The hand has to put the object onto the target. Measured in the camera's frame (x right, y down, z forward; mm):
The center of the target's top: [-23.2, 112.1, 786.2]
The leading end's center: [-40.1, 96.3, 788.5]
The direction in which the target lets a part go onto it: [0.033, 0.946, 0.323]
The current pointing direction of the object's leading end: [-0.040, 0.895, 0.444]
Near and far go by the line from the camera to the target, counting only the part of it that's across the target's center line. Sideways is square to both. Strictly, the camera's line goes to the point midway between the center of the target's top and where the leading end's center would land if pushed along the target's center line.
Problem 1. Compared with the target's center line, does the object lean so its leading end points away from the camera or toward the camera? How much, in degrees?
Away, 8°
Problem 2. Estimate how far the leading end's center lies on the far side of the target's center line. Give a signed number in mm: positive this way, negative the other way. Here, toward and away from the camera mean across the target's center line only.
8.3
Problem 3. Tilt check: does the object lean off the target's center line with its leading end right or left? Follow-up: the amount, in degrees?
Left, 4°
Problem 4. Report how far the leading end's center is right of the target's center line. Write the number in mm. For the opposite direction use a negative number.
-16.0
